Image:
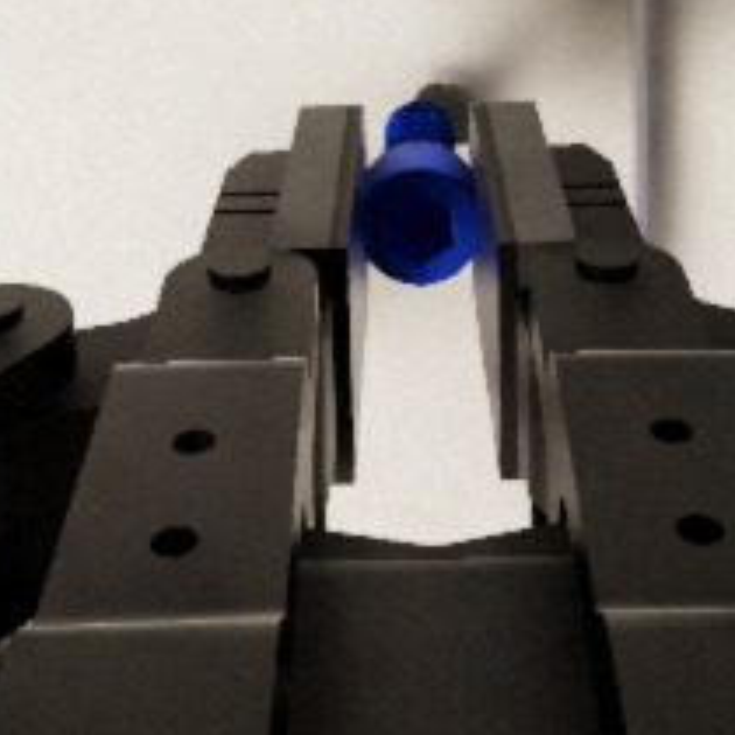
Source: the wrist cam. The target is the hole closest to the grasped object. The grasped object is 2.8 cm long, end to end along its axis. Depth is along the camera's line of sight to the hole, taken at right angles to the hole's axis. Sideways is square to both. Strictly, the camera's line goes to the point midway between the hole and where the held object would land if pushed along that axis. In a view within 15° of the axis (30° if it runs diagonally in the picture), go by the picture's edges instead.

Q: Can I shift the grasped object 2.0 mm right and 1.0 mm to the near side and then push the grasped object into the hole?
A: No. Swing the grasped object's rear end 10° left and 23° to the far side, pivoting on its leading end. Then make that move, and guide it straight in.
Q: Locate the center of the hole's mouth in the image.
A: (447, 114)
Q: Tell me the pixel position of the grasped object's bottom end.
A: (419, 131)
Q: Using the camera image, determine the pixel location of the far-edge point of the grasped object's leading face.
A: (405, 161)
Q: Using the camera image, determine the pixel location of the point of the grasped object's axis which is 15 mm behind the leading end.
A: (419, 179)
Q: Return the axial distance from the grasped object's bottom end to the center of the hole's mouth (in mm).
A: 4.1
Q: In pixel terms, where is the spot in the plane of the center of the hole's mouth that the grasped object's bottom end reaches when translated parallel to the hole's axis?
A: (429, 112)
